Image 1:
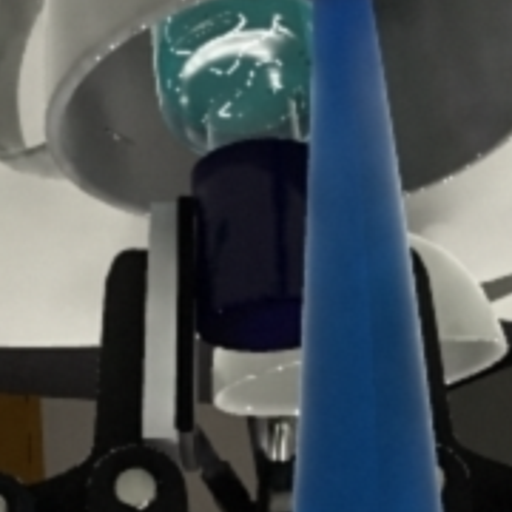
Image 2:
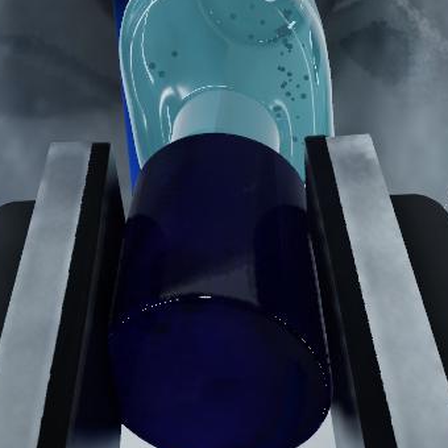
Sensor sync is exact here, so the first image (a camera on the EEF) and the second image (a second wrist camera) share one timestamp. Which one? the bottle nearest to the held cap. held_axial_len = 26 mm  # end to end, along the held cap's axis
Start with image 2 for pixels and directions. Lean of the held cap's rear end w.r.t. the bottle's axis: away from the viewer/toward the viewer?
away
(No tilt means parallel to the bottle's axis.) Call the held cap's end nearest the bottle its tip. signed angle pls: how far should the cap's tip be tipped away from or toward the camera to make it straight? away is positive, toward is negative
+4°
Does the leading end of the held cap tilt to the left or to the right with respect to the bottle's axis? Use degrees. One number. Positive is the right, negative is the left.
-4
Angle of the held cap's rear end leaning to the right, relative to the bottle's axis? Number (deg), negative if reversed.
4
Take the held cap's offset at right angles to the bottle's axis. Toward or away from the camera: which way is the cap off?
Away from the camera
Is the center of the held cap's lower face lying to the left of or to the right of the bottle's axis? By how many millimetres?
right, 0.5 mm
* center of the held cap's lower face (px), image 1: (259, 173)
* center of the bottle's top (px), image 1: (250, 111)
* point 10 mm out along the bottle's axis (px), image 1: (257, 164)
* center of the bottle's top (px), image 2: (226, 139)
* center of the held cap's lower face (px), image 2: (220, 204)
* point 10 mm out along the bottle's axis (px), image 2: (220, 179)
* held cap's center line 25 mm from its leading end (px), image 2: (211, 376)
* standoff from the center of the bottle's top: 12.6 mm
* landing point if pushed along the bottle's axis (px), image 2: (227, 151)
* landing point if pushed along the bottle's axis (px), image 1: (250, 106)
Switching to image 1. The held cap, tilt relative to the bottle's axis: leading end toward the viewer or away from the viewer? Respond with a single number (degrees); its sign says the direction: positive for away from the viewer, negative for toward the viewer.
5
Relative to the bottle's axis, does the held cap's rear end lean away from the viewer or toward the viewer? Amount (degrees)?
toward, 5°
